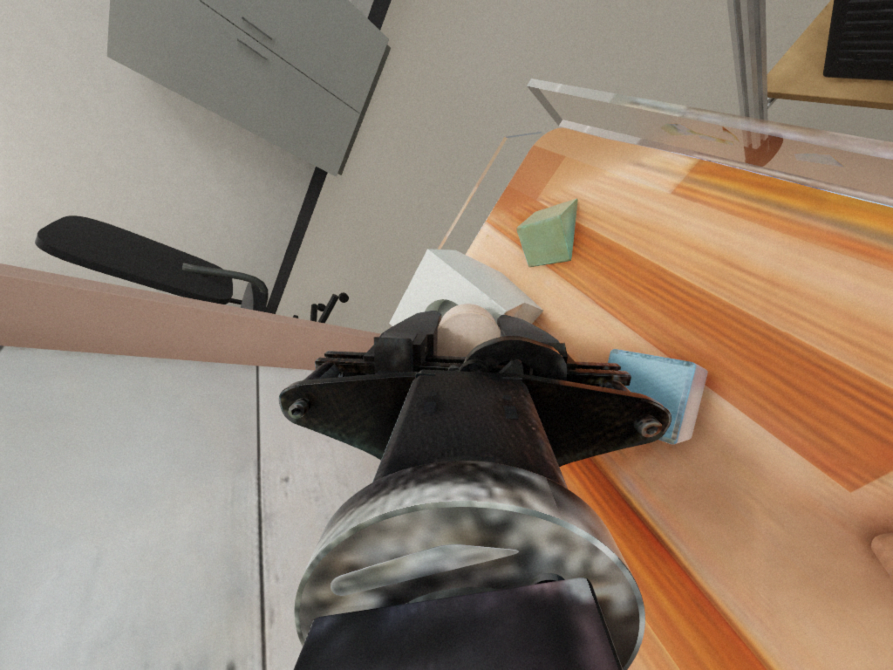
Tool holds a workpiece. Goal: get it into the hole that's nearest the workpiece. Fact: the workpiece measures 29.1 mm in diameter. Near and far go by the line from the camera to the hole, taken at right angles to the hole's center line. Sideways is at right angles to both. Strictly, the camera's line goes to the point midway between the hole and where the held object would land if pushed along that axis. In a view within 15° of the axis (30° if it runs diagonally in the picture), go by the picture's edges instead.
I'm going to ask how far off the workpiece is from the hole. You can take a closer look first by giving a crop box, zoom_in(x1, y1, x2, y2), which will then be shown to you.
zoom_in(400, 250, 590, 440)
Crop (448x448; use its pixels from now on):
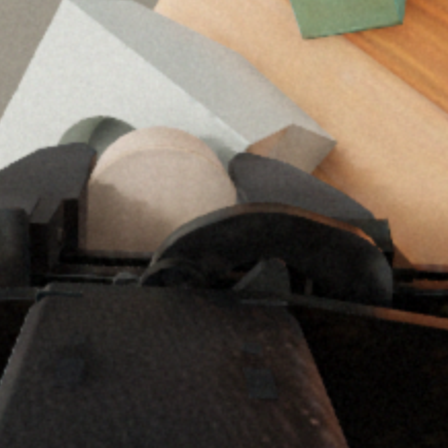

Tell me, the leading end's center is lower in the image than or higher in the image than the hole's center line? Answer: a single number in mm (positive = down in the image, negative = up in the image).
8.0

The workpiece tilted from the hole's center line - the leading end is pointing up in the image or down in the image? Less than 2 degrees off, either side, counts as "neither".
Up

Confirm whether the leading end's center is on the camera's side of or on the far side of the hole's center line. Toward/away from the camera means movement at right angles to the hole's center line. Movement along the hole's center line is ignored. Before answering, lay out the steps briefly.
Leading end at [158, 195], hole at [104, 180]
Gap along the axis ≈ 9.1 mm
Pushed straight in, it lands at [175, 186]
Its miss has a component of 62.0 px towards the camera
Scale that way ≈ 3.86 px/mm
Offset = 62.0 / 3.86 = 16.1 mm
Answer: Camera's side

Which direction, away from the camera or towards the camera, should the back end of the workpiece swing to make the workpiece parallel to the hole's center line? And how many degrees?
Away, 24 degrees

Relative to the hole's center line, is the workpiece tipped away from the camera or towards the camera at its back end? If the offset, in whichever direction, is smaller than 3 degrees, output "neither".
Towards
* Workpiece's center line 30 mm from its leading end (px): [159, 232]
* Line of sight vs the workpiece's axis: 12 degrees
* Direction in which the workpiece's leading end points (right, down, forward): [0.06, -0.21, 0.98]
